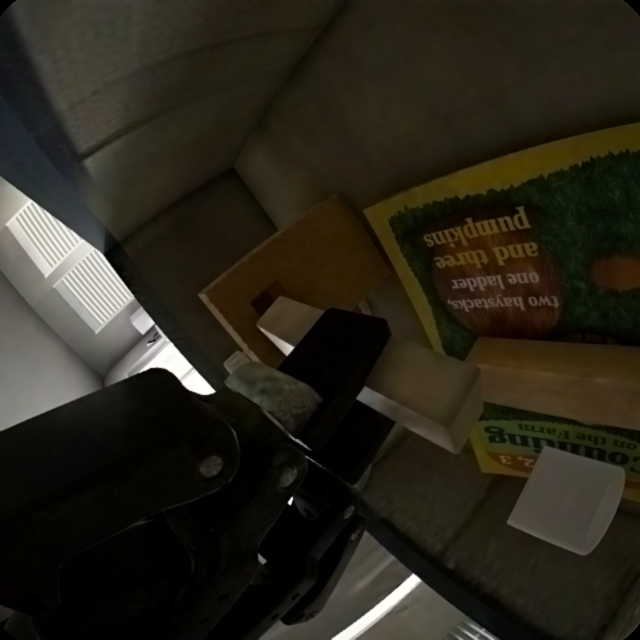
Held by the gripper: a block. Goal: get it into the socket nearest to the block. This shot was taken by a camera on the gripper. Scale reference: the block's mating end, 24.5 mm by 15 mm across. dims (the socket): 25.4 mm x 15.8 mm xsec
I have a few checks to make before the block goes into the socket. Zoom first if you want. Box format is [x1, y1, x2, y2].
[190, 190, 500, 500]
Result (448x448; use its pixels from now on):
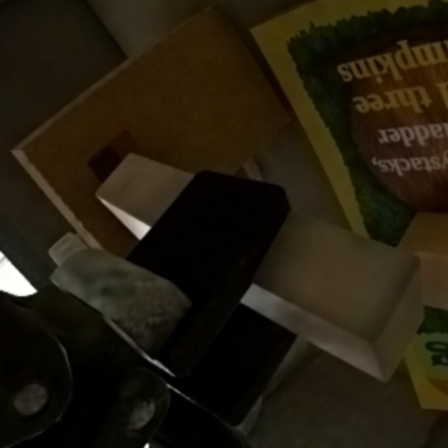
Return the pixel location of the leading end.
[136, 200]
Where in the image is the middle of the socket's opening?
[131, 178]
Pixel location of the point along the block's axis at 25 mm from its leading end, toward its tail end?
[197, 230]
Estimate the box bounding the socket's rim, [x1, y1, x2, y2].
[85, 128, 174, 227]
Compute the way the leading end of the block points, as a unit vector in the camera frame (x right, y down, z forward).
[-0.65, -0.26, 0.71]
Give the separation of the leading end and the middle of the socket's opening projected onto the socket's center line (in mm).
10.7
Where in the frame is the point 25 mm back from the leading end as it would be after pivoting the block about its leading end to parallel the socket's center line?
[176, 211]
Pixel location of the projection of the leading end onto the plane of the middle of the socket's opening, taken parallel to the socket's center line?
[124, 196]
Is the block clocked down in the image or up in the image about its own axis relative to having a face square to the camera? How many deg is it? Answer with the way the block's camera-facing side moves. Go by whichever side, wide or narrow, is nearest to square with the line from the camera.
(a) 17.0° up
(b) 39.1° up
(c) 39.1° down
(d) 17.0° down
a
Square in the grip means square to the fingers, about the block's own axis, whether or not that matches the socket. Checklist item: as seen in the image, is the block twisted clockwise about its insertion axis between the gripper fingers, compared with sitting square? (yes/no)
No
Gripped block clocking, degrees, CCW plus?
+6.3°
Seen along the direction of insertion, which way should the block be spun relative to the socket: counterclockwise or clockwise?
It should be spun clockwise.
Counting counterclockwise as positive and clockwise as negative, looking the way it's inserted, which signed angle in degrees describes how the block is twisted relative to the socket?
7.8°
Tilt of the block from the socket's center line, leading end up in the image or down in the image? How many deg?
7.8° up
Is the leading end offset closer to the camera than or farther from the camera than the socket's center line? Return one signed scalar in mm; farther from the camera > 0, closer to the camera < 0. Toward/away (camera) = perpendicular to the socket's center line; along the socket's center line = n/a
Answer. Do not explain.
-1.2
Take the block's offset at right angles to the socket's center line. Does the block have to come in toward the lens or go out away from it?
out
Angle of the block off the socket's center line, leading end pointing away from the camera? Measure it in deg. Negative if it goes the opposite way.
-16.5
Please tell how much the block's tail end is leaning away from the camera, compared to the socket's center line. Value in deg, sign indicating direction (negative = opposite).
16.5
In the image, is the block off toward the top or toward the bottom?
Bottom
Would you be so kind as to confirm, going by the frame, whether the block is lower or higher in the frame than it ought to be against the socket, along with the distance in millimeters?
Lower, 5.7 mm
